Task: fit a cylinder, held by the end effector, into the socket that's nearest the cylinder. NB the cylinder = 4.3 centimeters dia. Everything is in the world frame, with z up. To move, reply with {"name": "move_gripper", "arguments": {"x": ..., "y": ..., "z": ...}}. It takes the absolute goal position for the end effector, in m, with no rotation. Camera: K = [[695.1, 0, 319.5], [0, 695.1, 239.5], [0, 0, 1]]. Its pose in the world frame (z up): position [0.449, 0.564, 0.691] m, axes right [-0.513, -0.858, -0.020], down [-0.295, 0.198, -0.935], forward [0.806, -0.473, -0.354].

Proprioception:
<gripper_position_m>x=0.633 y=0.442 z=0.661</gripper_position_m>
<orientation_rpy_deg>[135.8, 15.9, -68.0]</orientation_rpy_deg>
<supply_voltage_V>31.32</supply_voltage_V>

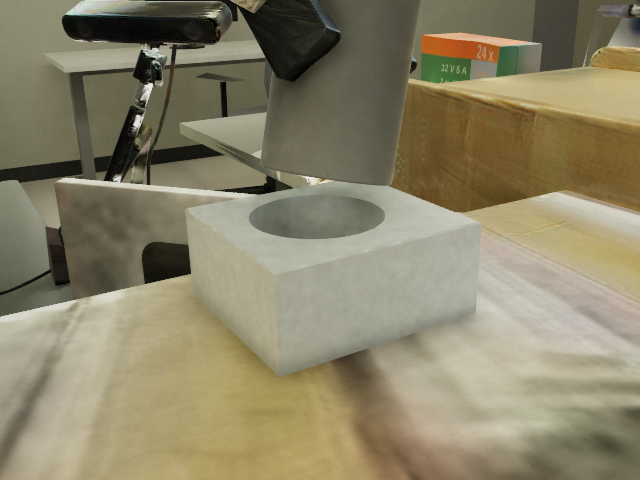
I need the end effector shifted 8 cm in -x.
{"name": "move_gripper", "arguments": {"x": 0.553, "y": 0.442, "z": 0.661}}
